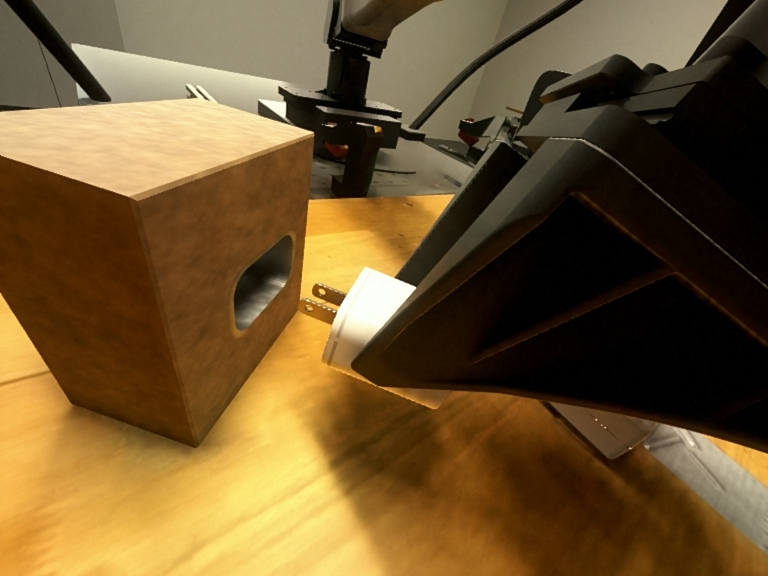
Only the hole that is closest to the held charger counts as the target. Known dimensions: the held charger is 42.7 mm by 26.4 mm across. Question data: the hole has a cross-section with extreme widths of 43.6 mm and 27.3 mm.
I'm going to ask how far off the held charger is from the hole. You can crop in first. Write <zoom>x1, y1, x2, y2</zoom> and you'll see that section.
<zoom>120, 170, 380, 430</zoom>
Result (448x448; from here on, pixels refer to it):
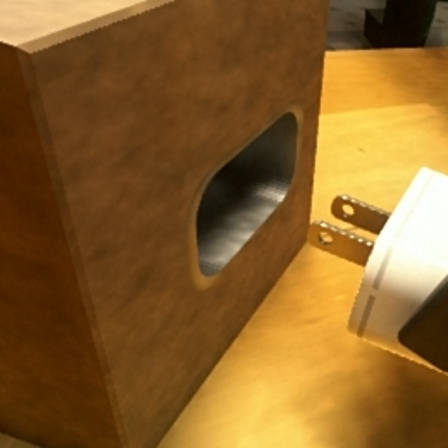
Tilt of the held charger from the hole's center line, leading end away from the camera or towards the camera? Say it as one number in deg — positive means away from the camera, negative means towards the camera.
-2
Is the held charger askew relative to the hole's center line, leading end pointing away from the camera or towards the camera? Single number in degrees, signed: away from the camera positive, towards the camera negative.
-2
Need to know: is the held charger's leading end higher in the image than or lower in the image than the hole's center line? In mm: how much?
Lower, 1 mm
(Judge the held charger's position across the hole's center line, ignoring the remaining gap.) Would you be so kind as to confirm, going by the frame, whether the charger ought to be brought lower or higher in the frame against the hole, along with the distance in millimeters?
Higher, 1 mm
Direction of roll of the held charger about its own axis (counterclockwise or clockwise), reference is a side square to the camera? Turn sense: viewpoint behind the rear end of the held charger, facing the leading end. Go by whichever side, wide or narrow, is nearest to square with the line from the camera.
Counterclockwise
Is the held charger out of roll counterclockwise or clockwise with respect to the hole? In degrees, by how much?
Clockwise, 7°
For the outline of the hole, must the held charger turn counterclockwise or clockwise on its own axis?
Counterclockwise
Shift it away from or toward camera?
Away
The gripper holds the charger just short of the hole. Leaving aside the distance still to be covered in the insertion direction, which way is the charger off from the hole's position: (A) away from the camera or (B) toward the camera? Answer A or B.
B
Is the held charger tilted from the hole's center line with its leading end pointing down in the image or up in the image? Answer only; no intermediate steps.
Up
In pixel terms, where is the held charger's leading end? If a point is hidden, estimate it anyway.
[321, 216]
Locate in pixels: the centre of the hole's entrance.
[253, 189]
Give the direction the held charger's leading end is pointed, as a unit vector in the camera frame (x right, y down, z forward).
[-0.93, -0.37, 0.01]
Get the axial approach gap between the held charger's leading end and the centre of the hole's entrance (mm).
18 mm
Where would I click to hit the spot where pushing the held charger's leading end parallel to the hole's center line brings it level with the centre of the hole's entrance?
[243, 190]
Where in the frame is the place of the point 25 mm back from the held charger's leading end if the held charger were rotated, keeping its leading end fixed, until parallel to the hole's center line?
[428, 251]
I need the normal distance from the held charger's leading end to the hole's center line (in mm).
5 mm
